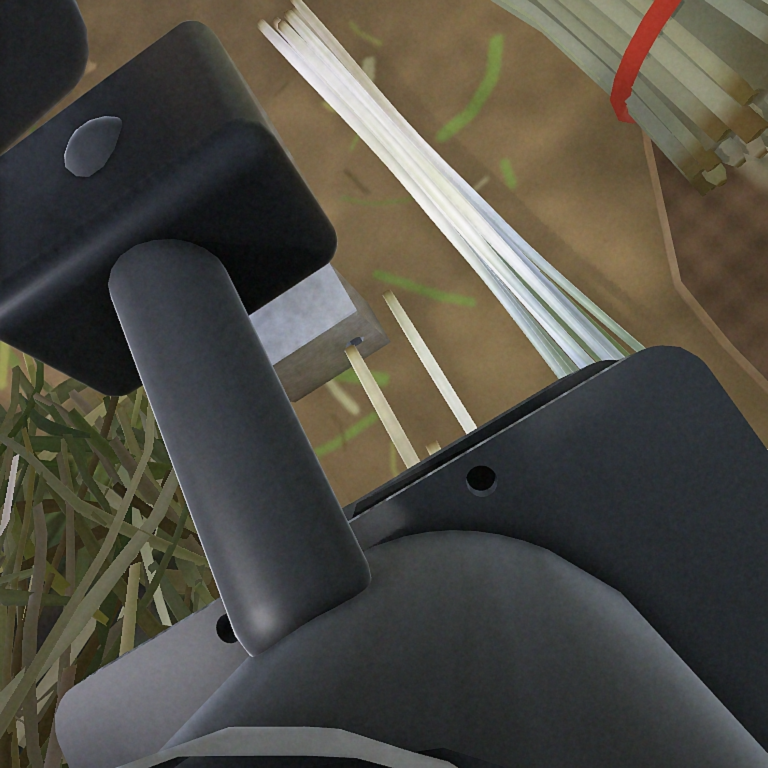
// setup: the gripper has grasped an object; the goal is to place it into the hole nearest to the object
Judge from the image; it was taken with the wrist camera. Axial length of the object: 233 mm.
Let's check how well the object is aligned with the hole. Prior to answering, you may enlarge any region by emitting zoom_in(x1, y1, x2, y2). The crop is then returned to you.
zoom_in(300, 310, 400, 410)
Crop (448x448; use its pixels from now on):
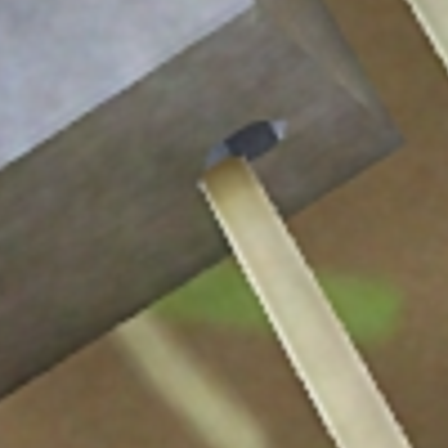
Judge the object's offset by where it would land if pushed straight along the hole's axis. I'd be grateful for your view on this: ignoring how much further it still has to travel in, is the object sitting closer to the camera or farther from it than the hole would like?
closer
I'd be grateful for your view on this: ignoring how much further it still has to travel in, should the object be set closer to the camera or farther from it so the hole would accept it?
farther
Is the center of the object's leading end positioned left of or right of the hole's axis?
left
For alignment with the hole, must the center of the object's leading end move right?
yes
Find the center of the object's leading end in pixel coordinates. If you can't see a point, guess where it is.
(221, 169)
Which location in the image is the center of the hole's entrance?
(246, 145)
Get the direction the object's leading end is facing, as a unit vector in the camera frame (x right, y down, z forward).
[-0.49, -0.84, 0.24]
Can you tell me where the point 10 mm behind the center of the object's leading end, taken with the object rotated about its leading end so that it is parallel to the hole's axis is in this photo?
(280, 275)
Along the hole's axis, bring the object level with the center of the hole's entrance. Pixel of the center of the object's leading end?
(207, 145)
